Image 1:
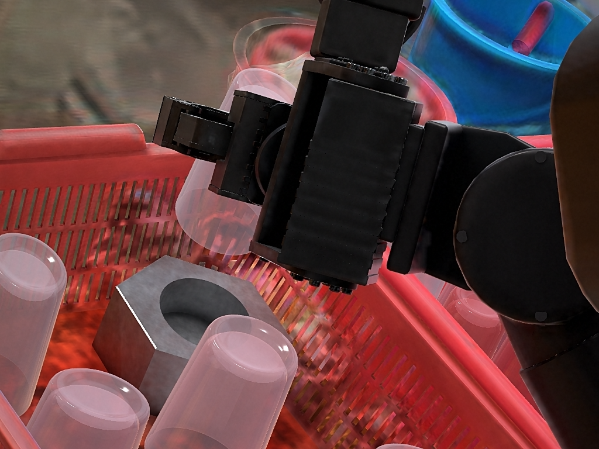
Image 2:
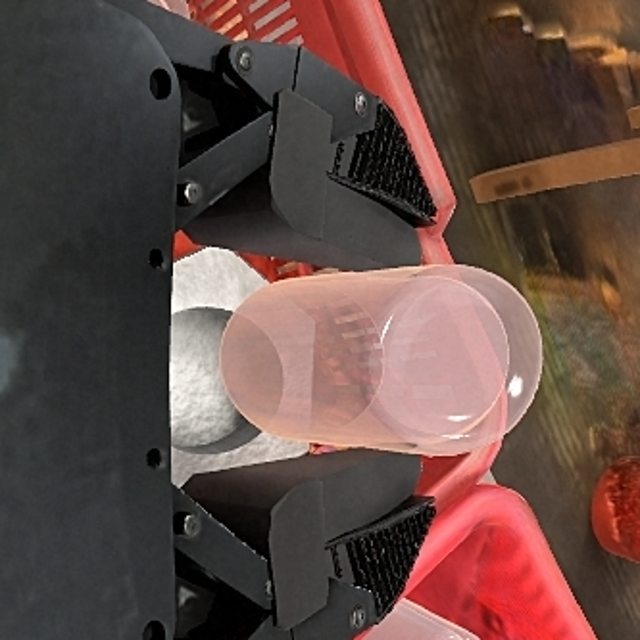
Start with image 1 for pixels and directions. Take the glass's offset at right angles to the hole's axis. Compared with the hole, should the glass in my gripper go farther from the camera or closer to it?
It should go closer to the camera.
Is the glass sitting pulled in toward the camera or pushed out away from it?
Pushed out away from the camera, 16.8 mm.
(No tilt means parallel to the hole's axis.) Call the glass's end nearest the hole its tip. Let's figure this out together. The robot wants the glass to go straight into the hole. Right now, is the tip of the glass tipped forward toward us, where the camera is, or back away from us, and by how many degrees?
Back away from us, 2 degrees.
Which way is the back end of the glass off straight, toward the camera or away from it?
Toward the camera, by 2°.
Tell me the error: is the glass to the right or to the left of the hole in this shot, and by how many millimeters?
To the left, 14.5 millimeters
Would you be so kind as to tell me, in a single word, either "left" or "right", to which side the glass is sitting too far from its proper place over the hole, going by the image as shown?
left
